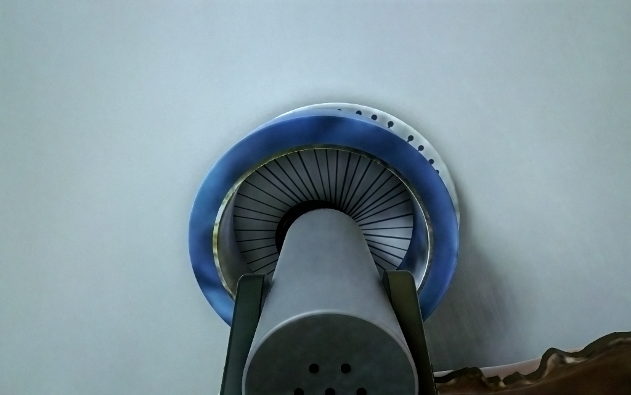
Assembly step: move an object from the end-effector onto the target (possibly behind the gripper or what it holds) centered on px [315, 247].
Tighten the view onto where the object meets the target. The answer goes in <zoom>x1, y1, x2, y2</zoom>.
<zoom>210, 125, 480, 395</zoom>
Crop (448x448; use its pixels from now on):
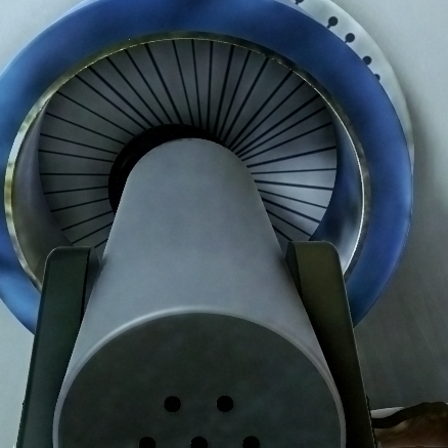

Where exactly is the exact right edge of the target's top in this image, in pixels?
(238, 203)

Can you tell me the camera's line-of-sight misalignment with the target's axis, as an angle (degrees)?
26

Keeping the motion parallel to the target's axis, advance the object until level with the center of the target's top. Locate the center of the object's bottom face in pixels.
(190, 198)

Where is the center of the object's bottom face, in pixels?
(190, 204)

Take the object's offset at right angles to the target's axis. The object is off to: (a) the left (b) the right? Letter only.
b

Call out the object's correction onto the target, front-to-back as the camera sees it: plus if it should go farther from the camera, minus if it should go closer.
+1.1 mm

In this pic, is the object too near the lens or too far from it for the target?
Too near

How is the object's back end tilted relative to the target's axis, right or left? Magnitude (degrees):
0°

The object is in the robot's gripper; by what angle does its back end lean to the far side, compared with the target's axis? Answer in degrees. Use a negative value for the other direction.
-8

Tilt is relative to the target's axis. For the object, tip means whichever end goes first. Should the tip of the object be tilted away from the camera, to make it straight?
No

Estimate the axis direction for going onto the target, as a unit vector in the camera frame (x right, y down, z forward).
[0.02, -0.32, 0.95]

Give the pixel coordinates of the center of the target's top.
(174, 202)

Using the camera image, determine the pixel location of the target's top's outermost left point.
(111, 201)

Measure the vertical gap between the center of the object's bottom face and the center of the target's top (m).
0.0032
